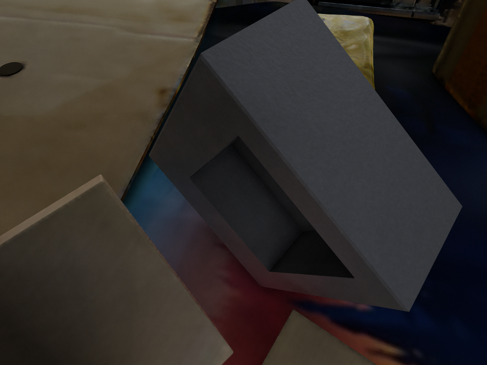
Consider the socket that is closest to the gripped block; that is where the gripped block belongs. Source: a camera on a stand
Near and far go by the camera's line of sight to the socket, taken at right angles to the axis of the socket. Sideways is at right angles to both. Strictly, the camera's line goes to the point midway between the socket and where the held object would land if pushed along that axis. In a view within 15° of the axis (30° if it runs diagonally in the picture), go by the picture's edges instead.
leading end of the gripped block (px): [155, 247]
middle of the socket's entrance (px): [256, 218]
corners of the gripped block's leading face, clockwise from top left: [100, 173], [183, 282], [234, 352], [103, 180]
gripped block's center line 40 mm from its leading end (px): [35, 338]
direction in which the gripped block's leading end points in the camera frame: [0.74, -0.56, 0.38]
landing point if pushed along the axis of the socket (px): [228, 183]
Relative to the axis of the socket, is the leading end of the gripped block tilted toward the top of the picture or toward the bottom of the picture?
down
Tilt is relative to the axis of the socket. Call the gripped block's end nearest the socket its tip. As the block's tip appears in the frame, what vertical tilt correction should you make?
Tip tilted up
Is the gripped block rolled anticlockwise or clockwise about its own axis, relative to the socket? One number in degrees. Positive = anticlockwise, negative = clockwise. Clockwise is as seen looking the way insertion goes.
-12
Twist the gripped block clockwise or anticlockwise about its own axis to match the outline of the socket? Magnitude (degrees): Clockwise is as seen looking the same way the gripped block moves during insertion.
anticlockwise, 12°
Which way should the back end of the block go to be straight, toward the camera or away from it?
Toward the camera, by 7°.
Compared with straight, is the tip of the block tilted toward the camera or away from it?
The tip is tilted 7° toward the camera.
